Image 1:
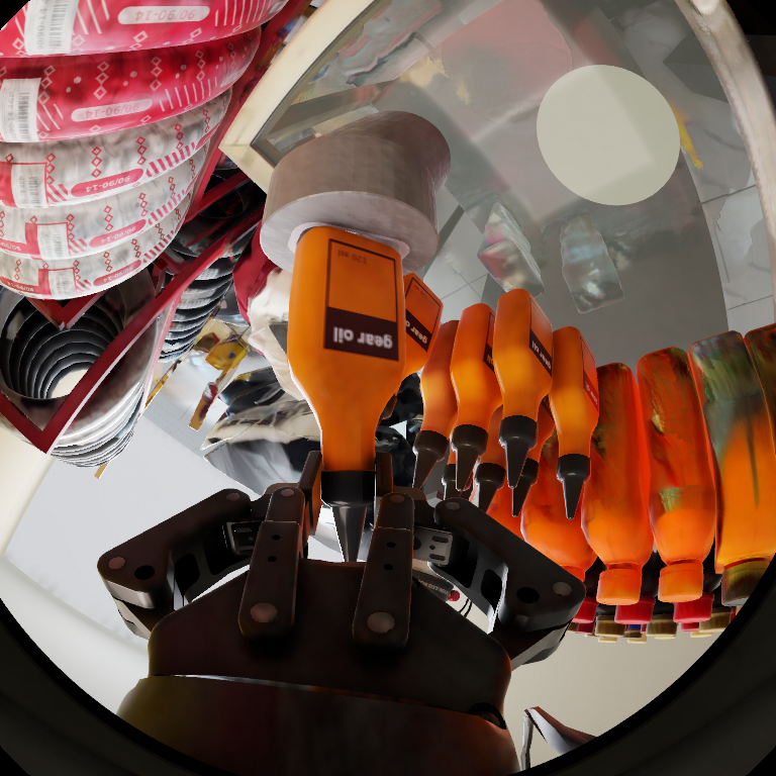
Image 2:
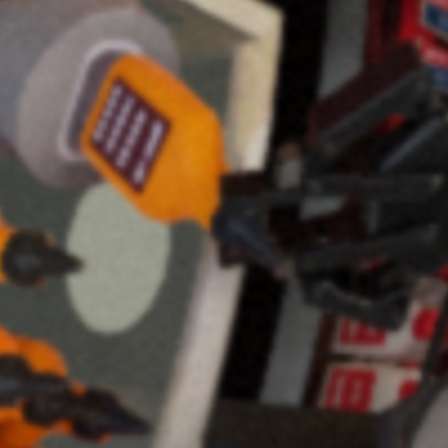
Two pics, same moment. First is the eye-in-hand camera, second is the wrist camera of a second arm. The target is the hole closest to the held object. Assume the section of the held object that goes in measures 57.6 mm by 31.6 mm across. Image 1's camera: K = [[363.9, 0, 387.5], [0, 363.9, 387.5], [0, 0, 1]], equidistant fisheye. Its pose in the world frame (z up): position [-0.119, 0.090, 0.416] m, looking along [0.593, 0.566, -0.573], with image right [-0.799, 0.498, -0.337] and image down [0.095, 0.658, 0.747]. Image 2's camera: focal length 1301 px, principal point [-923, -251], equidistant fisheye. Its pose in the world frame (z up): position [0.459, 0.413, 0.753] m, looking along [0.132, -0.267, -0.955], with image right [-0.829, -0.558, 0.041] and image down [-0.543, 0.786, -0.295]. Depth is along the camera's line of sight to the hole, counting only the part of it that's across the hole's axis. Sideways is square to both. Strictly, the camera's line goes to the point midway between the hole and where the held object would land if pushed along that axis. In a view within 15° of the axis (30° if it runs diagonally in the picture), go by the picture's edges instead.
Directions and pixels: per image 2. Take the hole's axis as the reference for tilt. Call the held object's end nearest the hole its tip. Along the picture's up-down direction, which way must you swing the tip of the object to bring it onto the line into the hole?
Upward
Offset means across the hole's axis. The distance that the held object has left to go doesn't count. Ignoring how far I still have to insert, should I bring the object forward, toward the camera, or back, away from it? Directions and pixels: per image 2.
I should bring it forward.
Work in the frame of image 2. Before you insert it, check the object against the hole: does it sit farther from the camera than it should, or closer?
Farther
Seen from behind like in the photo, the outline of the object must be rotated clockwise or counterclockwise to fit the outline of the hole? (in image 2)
counterclockwise
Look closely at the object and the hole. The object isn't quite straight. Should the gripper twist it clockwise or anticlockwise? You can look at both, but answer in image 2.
anticlockwise
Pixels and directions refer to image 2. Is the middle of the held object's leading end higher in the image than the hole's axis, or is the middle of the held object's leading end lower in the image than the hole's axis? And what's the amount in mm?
4.8 mm higher
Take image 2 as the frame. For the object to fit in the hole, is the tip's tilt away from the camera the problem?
No
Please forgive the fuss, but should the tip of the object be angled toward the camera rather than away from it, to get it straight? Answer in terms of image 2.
No
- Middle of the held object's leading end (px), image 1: [349, 248]
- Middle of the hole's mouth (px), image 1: [348, 247]
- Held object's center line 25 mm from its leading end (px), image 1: [348, 287]
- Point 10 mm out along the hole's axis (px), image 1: [348, 263]
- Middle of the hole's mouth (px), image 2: [101, 103]
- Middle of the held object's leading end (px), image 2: [114, 104]
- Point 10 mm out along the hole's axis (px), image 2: [108, 111]
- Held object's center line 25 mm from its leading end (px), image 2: [137, 125]
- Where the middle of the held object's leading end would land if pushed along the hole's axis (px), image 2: [111, 100]
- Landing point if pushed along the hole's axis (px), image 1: [349, 241]
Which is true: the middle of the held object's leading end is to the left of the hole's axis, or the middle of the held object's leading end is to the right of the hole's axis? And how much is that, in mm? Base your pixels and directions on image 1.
0.4 mm right
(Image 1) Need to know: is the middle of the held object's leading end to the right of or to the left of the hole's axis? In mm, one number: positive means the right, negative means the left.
0.4
